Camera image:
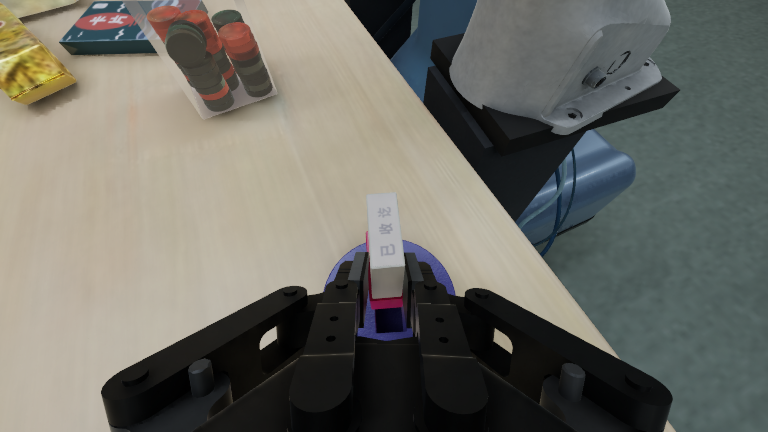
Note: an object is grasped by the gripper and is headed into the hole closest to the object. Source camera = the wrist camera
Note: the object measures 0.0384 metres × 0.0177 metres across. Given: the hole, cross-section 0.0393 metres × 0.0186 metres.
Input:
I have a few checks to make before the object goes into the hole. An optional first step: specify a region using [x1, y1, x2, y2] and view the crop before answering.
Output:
[310, 180, 500, 370]
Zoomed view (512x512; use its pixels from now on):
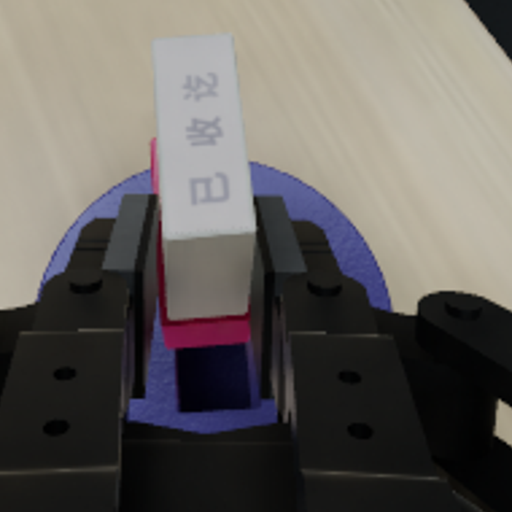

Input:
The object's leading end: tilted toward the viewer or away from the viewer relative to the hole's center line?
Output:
away

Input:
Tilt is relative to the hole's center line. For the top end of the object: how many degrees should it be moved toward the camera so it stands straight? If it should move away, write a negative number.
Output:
-2°

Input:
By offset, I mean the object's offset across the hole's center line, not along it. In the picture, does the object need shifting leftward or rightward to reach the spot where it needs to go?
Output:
It needs shifting rightward.

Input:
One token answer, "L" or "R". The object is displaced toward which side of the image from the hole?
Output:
L

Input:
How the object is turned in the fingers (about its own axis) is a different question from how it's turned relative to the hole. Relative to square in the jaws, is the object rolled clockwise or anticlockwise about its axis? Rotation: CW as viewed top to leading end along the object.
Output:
anticlockwise

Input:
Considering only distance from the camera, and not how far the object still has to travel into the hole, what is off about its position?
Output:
It is too far from the camera

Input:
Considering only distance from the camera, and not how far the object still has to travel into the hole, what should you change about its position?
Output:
Move it closer to the camera

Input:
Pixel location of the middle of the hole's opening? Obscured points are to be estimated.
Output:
[213, 319]

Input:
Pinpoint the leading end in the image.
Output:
[199, 256]

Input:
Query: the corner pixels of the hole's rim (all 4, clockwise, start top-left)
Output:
[169, 240], [246, 235], [262, 408], [176, 413]

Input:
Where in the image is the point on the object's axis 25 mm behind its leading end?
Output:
[200, 218]

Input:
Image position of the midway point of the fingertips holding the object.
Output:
[202, 255]

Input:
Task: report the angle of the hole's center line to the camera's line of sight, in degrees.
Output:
14

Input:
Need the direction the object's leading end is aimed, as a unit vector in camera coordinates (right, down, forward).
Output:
[0.00, 0.47, 0.89]

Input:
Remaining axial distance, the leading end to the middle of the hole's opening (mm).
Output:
Hard to tell when looking along the axis: about 9 to 30 mm. A look from the side would help.

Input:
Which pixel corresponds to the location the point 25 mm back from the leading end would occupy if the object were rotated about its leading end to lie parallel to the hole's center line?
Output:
[199, 214]

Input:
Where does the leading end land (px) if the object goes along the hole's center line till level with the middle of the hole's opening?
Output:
[199, 276]
